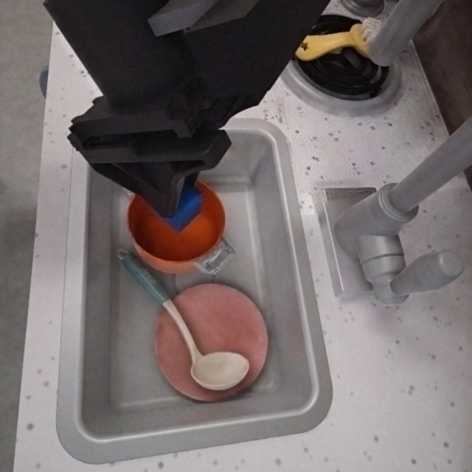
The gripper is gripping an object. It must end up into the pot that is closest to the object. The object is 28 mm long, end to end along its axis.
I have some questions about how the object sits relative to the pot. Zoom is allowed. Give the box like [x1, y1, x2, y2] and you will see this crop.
[80, 130, 250, 300]
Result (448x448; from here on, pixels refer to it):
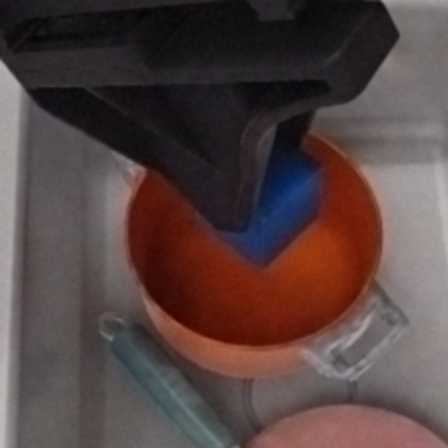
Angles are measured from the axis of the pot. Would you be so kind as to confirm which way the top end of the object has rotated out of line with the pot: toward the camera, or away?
Away
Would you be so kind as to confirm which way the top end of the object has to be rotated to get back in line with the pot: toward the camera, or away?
Toward
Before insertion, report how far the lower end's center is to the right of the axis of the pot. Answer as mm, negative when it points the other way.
0.7
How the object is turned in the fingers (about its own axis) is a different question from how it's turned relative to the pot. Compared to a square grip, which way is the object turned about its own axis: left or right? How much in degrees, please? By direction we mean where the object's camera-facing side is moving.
12° left
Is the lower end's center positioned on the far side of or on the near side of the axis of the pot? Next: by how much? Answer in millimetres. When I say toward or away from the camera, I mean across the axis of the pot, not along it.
0.9 mm to the near side
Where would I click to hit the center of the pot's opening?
(256, 228)
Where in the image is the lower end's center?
(258, 219)
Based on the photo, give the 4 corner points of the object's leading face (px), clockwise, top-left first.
(194, 222), (255, 169), (321, 217), (262, 273)
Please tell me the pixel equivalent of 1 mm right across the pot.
3.1
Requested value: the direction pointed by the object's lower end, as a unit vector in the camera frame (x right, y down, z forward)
[-0.13, 0.51, 0.85]
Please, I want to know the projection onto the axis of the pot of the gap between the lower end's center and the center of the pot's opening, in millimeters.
8.8
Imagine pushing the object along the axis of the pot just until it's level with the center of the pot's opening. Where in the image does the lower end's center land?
(258, 231)
